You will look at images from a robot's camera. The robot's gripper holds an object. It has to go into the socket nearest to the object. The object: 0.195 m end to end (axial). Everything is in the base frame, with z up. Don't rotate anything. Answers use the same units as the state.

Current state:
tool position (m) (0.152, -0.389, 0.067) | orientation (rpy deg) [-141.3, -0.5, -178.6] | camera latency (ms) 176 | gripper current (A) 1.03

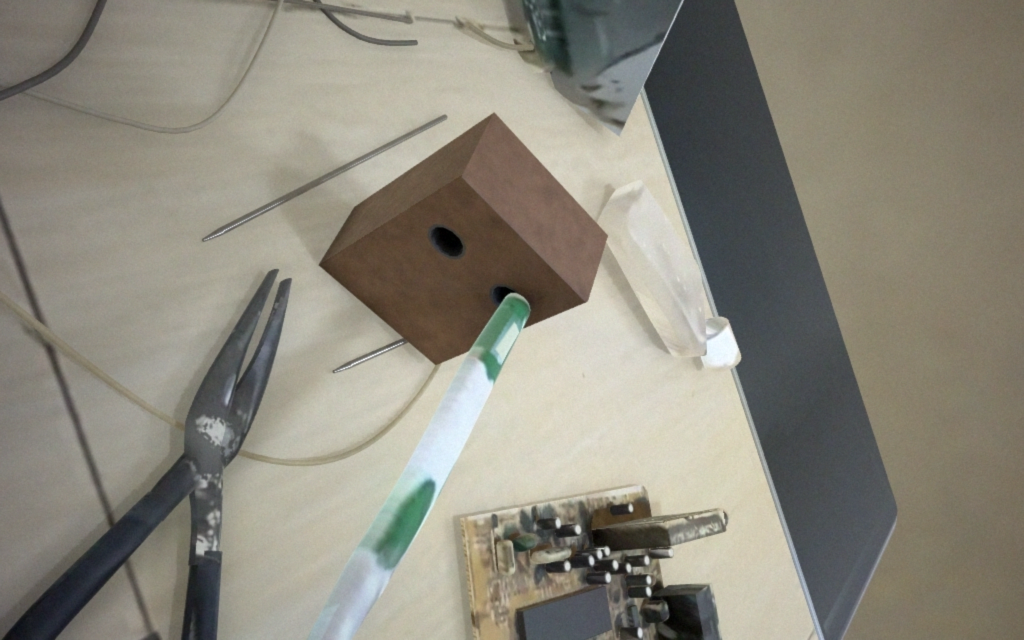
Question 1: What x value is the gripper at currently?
0.152
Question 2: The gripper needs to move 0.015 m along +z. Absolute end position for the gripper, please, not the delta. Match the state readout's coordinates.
(0.152, -0.389, 0.082)
